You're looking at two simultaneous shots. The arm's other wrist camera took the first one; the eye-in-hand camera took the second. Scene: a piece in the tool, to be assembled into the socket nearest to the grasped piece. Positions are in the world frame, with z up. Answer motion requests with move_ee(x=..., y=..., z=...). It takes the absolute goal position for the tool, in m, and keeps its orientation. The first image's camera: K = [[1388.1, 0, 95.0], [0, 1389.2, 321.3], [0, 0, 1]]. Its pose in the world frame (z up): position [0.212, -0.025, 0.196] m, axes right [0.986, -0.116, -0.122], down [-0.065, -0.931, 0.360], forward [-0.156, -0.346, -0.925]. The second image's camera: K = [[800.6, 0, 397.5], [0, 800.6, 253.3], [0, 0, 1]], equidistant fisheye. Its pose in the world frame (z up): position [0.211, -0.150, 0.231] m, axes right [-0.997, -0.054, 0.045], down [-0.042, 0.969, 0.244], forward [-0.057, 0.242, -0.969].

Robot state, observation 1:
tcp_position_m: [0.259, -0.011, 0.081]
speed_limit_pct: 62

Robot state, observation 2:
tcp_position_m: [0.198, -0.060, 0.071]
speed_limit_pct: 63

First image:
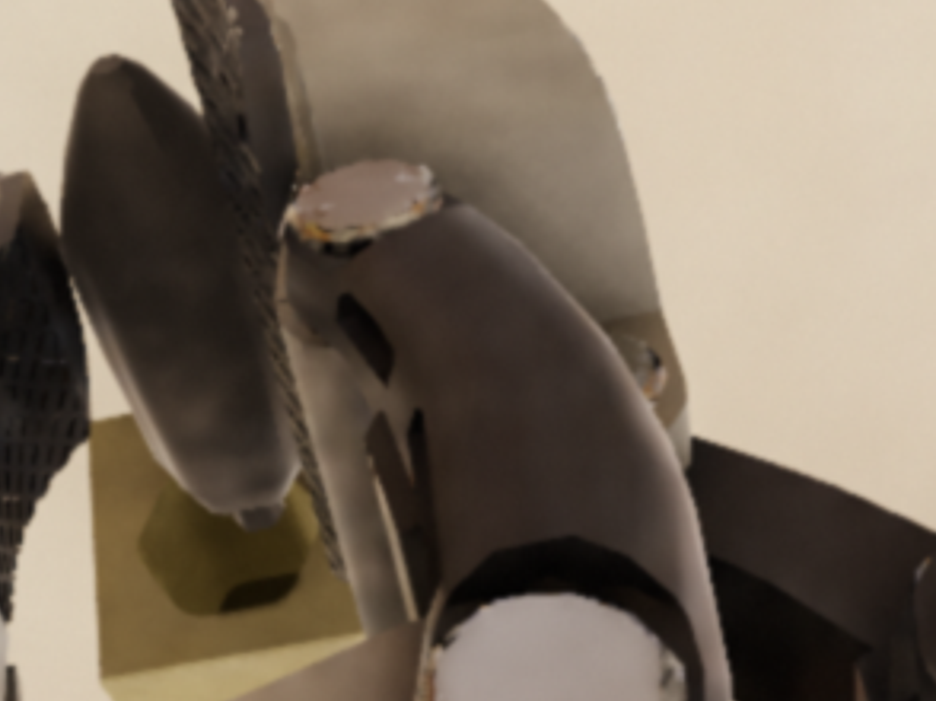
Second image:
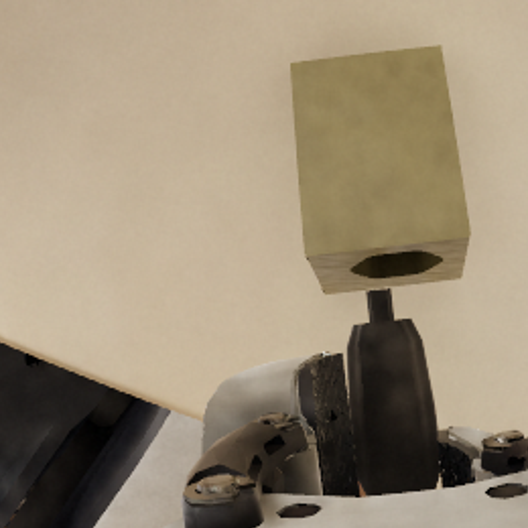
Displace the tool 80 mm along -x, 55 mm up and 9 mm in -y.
move_ee(x=0.118, y=-0.069, z=0.126)
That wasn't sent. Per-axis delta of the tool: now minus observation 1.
[-0.061, -0.049, -0.010]
